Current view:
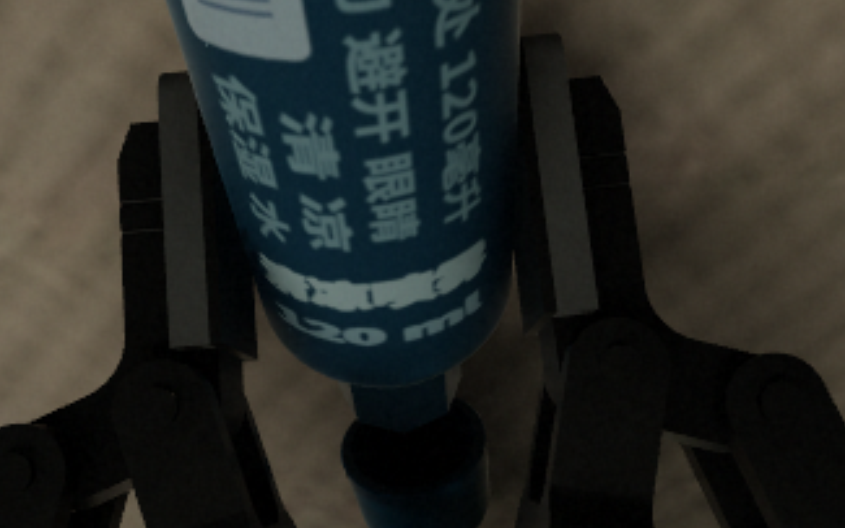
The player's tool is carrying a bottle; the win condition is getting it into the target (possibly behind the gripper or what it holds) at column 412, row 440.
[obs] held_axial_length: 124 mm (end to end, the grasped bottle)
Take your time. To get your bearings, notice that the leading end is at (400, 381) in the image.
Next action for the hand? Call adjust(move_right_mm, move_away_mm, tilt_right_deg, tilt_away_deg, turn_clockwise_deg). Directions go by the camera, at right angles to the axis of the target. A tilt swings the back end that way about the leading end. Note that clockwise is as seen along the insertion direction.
adjust(-0.2, -2.3, -3, 14, 0)
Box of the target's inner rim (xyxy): [351, 397, 474, 487]
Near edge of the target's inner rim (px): (422, 486)
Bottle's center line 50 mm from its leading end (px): (370, 168)
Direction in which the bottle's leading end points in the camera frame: [0.09, 0.62, 0.78]
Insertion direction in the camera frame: [0.18, 0.77, 0.61]
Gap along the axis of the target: 13 mm
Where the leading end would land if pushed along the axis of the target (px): (411, 431)
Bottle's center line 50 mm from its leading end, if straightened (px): (342, 128)
